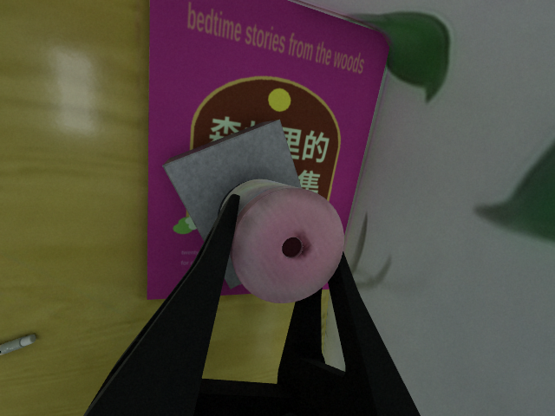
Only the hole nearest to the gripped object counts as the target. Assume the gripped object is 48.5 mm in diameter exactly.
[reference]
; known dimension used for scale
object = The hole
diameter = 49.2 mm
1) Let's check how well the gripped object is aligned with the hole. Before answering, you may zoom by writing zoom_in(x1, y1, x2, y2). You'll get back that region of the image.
zoom_in(130, 120, 330, 320)
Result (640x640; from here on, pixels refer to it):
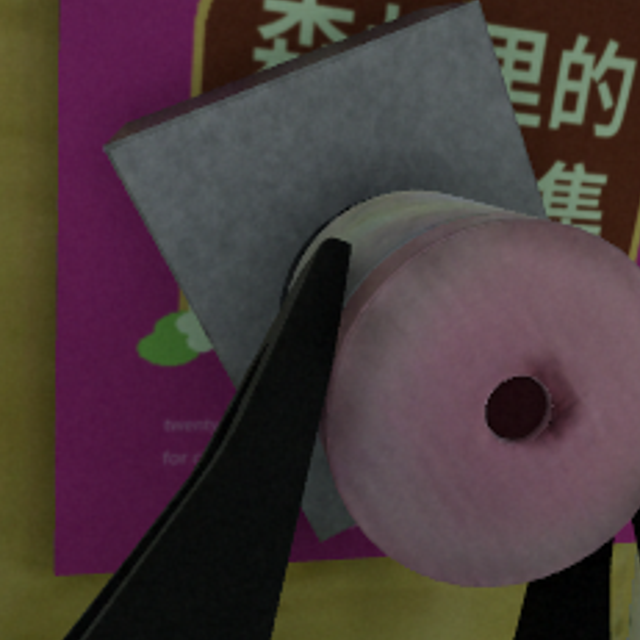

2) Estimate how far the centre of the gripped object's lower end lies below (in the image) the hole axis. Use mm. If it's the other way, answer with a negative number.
-3.2

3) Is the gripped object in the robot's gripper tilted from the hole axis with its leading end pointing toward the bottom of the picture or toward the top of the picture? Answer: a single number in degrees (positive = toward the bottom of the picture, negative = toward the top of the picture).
7.5

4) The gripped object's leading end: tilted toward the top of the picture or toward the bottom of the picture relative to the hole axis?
Down
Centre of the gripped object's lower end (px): (414, 318)
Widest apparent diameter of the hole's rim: 237 px
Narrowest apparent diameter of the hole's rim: 216 px
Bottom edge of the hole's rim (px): (403, 416)
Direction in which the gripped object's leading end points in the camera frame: [-0.30, -0.16, 0.94]
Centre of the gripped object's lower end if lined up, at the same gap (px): (417, 333)
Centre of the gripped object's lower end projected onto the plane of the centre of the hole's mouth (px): (397, 296)
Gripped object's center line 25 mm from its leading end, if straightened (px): (453, 368)
